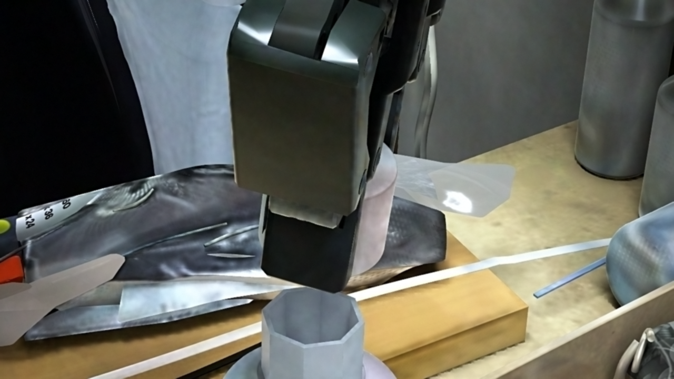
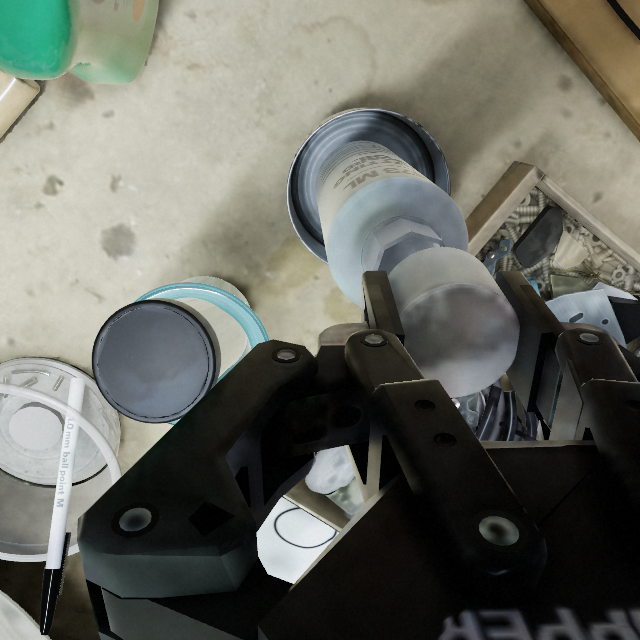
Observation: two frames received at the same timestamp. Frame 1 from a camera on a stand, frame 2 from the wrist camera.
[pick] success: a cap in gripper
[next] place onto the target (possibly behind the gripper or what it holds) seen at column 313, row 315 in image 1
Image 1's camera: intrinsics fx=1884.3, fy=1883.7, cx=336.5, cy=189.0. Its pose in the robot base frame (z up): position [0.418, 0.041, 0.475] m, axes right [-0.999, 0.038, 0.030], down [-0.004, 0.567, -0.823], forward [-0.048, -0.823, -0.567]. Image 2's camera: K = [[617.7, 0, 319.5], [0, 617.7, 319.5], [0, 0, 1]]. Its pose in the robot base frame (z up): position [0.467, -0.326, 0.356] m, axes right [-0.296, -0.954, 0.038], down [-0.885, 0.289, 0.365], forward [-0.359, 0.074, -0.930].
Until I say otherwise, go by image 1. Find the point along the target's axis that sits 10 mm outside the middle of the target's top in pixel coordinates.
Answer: (313, 285)
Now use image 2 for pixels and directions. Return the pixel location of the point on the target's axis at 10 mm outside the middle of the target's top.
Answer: (418, 283)
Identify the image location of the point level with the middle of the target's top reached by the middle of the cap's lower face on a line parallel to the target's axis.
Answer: (421, 275)
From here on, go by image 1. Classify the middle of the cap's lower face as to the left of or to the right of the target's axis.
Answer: Right
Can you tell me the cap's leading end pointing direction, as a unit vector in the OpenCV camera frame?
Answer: [-0.12, 0.79, 0.60]
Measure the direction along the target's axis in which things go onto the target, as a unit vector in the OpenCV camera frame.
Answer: [-0.03, 0.82, 0.57]
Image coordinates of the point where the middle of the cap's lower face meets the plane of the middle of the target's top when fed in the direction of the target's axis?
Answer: (319, 310)
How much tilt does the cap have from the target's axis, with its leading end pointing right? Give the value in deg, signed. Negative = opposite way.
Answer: -5
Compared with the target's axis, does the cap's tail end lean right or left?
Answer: Right
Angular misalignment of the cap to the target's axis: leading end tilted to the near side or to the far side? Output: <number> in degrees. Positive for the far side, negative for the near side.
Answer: 3
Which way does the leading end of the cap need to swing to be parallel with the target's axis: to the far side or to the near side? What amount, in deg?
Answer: 3 degrees to the near side
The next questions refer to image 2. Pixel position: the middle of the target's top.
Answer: (412, 273)
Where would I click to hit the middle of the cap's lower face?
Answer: (436, 300)
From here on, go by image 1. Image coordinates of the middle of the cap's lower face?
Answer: (321, 238)
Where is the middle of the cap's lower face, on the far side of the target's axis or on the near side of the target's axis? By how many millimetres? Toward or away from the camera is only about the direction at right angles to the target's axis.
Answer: 2 mm to the far side
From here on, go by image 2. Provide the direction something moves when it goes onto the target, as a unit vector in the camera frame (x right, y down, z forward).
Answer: [-0.04, -0.36, 0.93]
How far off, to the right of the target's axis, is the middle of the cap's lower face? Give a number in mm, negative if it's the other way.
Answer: 3
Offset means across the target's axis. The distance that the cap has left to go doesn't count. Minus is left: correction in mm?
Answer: -3 mm
